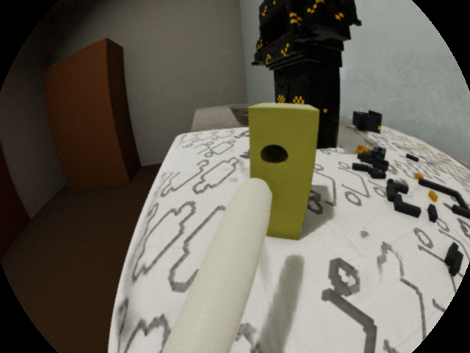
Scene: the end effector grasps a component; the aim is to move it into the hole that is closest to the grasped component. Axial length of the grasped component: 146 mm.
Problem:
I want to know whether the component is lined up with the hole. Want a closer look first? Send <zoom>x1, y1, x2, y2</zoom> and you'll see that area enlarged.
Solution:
<zoom>70, 50, 360, 340</zoom>
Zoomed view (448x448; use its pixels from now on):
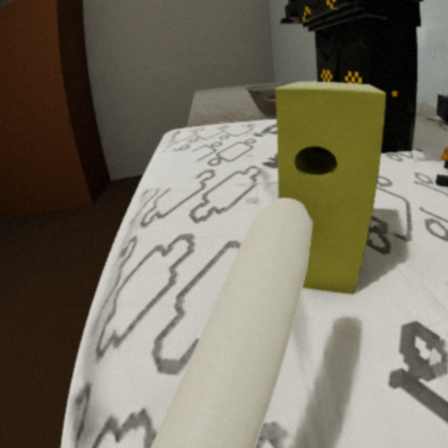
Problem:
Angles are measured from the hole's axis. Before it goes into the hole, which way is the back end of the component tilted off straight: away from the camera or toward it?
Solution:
The back end is tilted 12.9° away from the camera.
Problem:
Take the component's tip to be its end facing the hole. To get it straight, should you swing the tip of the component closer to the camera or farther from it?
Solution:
farther
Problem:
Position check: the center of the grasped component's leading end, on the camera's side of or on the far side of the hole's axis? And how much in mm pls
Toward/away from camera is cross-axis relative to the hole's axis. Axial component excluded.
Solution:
camera's side, 1.1 mm
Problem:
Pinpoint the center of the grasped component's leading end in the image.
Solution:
(288, 207)
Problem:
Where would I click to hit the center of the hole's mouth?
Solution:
(315, 163)
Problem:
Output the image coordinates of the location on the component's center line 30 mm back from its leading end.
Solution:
(241, 349)
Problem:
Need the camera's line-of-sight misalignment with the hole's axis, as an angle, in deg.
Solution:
20.4°
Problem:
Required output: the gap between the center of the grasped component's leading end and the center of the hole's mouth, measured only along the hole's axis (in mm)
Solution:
32.6 mm
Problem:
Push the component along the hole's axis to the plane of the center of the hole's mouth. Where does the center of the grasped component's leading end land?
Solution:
(309, 157)
